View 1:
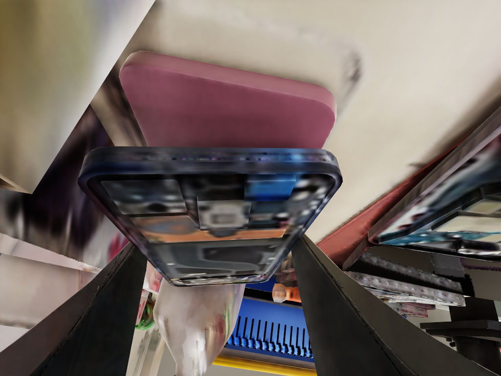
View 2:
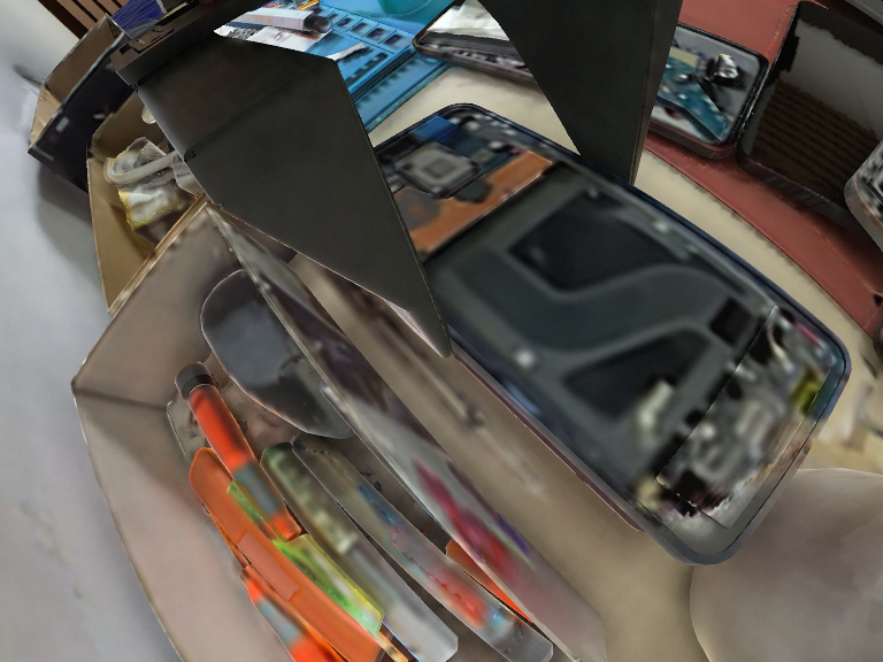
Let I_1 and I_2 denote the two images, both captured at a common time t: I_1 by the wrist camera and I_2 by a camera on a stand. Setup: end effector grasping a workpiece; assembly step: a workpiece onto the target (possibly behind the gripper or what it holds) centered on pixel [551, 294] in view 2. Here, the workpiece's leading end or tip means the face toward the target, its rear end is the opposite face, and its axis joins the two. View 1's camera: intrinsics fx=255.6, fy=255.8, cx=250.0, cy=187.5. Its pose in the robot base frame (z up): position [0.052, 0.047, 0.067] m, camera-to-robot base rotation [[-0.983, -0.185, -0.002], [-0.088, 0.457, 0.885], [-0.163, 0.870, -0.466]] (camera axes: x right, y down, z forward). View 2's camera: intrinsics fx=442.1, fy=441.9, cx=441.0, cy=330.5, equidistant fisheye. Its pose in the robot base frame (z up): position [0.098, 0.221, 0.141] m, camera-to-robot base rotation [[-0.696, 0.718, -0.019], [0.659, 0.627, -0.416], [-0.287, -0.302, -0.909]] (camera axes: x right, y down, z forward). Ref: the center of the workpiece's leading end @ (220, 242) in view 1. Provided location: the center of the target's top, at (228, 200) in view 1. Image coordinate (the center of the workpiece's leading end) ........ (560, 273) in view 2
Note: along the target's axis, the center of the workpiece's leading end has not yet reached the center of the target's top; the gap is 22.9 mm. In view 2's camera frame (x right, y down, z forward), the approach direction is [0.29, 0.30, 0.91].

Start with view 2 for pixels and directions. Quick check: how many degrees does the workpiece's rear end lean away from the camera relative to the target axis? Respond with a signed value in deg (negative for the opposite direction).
12
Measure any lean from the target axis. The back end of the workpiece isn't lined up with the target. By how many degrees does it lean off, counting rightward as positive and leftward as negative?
+8°
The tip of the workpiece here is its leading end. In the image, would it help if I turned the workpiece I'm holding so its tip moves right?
Yes
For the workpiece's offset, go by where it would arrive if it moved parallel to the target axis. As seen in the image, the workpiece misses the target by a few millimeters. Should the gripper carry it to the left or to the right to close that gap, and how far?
To the left, 3.6 mm
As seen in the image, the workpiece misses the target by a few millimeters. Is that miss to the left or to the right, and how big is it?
To the right, 3.6 mm
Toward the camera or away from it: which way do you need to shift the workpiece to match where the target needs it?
Away
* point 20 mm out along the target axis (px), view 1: (221, 234)
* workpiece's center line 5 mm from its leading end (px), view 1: (220, 251)
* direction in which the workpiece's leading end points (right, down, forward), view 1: [-0.08, -0.86, 0.50]
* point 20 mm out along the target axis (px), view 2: (546, 267)
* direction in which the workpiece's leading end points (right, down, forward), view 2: [0.15, 0.50, 0.85]
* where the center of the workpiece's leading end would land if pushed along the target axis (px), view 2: (563, 303)
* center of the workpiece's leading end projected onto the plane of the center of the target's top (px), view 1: (228, 204)
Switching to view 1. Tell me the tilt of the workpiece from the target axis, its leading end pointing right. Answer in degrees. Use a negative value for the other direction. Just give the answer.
-13
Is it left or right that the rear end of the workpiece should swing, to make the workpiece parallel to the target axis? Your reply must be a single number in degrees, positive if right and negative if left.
-13
